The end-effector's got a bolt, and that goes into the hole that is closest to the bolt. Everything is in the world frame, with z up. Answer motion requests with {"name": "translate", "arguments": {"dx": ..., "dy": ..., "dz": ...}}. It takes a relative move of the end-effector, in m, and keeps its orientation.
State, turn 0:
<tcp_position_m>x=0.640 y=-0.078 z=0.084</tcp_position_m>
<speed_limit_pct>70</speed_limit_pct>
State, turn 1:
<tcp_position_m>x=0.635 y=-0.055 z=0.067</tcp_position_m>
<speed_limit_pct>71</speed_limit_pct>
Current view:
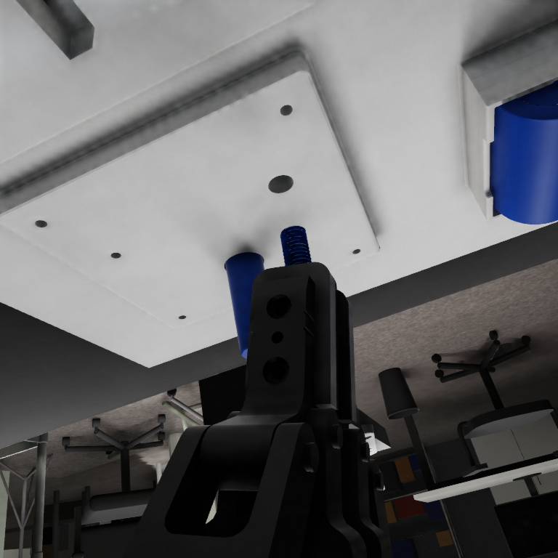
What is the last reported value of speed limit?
71%

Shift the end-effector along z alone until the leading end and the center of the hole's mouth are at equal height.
{"name": "translate", "arguments": {"dx": 0.000, "dy": 0.000, "dz": -0.027}}
